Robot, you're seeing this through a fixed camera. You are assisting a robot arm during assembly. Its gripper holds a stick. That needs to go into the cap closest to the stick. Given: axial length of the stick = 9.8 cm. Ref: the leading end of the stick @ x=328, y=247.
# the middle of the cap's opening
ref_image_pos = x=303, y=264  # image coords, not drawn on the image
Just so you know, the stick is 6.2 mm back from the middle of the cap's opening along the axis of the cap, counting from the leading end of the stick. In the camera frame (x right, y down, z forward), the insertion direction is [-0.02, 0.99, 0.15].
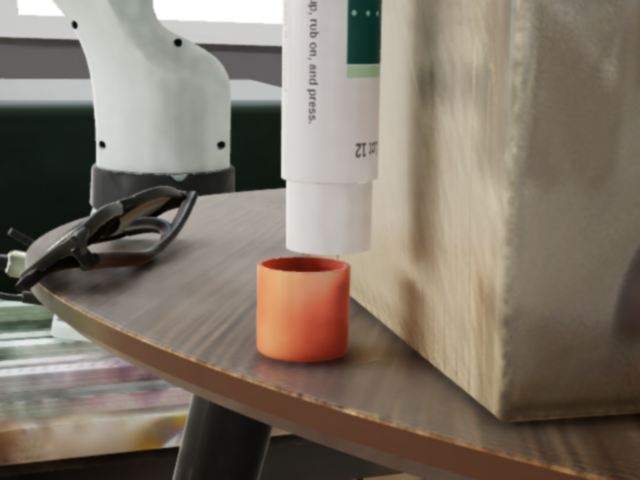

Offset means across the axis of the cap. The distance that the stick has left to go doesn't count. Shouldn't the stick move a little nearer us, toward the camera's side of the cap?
No

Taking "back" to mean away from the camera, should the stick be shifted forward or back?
back

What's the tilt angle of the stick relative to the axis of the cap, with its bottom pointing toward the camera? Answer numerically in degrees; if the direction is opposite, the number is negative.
-1.1

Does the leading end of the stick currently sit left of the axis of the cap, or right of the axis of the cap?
Right

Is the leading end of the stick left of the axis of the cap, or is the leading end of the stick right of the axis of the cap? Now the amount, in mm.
Right, 7 mm
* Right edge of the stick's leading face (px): x=371, y=247
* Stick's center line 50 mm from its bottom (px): x=331, y=63
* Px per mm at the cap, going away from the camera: 0.6
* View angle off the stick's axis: 79.7 deg
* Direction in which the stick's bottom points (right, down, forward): [-0.01, 0.98, 0.17]
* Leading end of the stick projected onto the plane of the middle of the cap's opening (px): x=328, y=269
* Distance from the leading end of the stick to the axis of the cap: 10 mm
